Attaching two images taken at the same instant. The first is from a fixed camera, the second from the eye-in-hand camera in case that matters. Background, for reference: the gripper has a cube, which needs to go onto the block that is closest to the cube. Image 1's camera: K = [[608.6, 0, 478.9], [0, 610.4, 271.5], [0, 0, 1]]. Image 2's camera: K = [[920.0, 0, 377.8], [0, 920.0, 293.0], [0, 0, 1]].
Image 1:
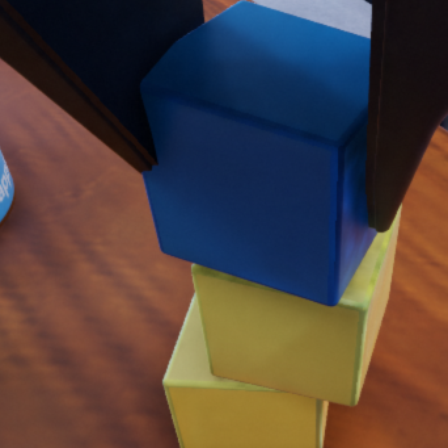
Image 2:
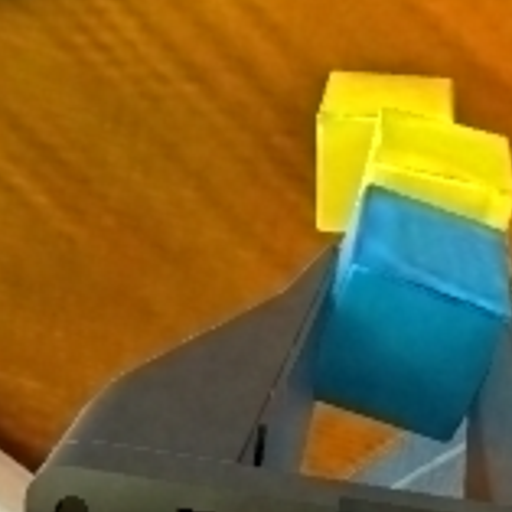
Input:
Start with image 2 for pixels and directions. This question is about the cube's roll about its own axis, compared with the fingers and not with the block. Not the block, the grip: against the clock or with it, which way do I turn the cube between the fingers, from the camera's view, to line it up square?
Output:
against

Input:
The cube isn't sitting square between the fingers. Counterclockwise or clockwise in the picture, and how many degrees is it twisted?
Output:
Clockwise, 12°

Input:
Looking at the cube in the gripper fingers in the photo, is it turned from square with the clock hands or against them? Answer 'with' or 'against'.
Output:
with

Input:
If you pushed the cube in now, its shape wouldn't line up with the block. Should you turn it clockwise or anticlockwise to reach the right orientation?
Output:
Turn it anticlockwise.

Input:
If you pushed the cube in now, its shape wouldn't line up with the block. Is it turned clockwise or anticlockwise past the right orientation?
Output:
It's turned clockwise past it.

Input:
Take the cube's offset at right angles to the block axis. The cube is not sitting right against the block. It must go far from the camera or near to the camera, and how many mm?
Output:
Near to the camera, by 2.9 mm.

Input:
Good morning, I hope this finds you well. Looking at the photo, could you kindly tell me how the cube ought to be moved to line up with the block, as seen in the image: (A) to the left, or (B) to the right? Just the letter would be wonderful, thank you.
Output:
B

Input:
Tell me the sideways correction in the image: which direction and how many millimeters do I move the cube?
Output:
Right, 2.4 mm

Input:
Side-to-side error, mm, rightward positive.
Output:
-2.4 mm
